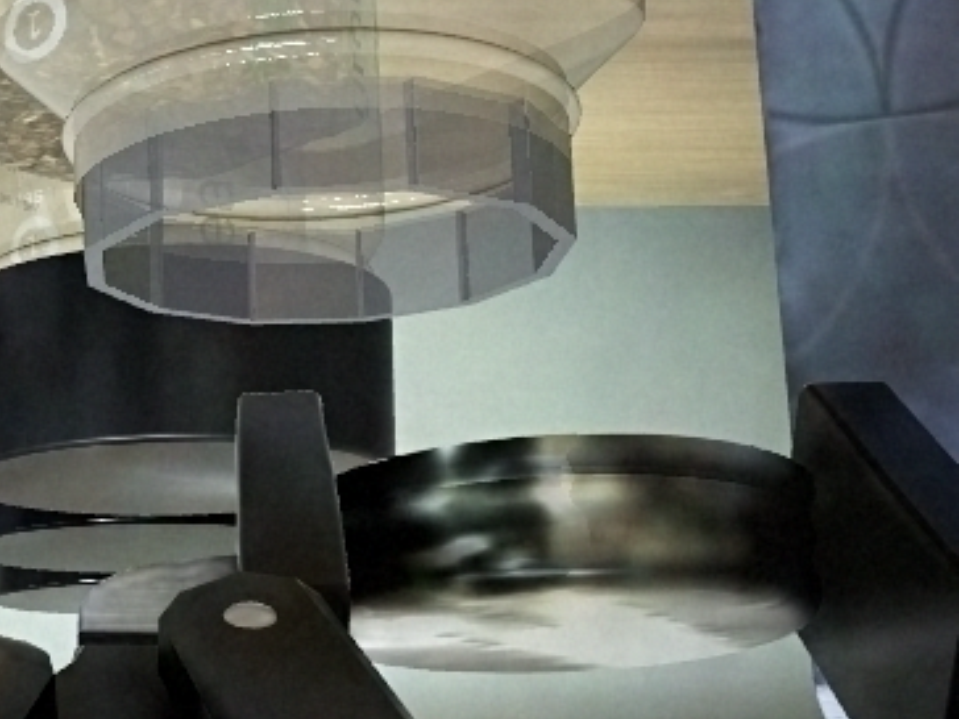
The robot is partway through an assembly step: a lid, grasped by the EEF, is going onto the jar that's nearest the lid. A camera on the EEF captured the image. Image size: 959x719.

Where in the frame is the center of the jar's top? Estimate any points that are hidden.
[322, 263]

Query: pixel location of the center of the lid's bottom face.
[548, 502]

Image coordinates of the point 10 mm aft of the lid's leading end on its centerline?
[556, 615]

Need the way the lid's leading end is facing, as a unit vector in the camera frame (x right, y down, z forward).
[0.00, -0.96, 0.28]

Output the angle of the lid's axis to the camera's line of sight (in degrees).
76.0 deg

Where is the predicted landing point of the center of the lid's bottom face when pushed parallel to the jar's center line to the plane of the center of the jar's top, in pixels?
[538, 328]

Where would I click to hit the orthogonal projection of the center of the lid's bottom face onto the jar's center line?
[330, 461]

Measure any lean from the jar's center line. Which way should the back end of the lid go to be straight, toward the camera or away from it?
Away from the camera, by 5.1°.

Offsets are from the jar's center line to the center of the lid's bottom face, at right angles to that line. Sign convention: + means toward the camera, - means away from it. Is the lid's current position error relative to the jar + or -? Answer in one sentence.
The error is -.

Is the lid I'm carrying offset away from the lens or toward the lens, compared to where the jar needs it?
It's offset away from the lens.

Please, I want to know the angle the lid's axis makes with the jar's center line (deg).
5.1 deg

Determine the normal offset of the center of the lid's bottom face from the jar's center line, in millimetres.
30 mm
